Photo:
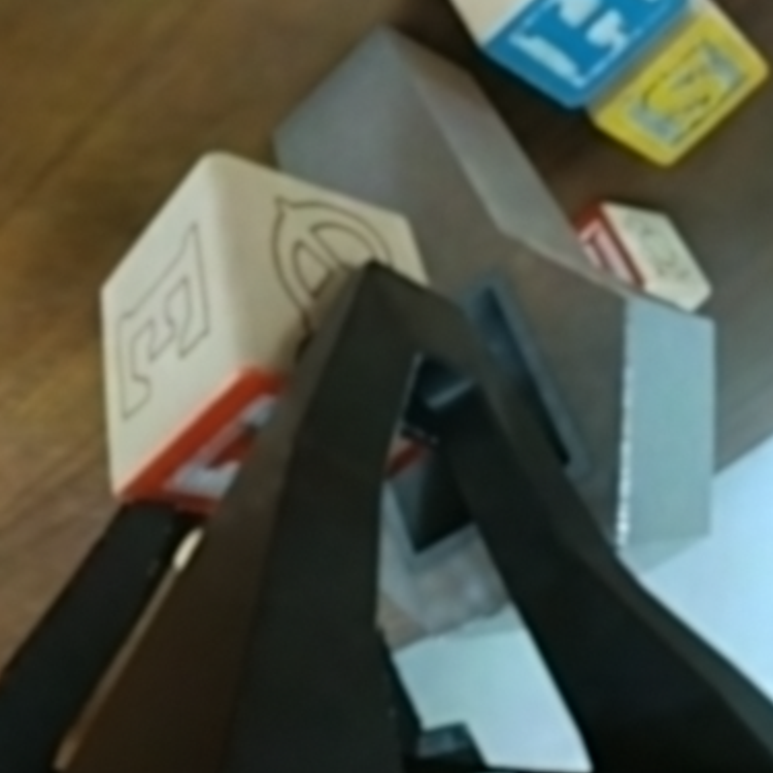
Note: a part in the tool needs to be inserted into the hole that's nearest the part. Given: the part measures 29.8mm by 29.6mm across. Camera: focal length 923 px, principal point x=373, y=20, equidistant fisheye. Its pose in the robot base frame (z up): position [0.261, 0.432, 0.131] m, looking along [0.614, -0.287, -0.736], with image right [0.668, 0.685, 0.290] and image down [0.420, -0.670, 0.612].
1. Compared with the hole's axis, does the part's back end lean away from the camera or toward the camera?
Away
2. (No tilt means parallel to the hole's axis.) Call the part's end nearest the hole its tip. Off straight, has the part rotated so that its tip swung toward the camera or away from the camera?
Toward the camera
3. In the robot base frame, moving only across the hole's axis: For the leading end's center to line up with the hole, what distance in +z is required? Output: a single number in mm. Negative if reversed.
0.6
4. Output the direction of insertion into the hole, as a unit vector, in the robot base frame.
[1.00, 0.04, 0.00]
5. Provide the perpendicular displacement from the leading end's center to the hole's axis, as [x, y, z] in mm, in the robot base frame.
[0.3, -6.9, 0.6]
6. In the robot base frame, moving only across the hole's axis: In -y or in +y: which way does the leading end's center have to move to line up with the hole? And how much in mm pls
-y, 6.9 mm
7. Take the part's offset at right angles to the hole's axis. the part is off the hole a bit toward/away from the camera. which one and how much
toward, 5.1 mm
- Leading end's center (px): x=369, y=374
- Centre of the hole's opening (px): x=453, y=423
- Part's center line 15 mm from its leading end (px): x=269, y=352
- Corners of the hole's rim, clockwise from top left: x=357, y=388, x=491, y=284, x=572, y=462, x=414, y=556
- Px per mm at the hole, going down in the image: 6.6
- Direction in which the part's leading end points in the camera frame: [0.78, 0.38, 0.50]
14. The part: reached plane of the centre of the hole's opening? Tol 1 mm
No
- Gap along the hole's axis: 24.2 mm
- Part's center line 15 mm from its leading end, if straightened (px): x=278, y=355
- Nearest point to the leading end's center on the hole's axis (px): x=335, y=405
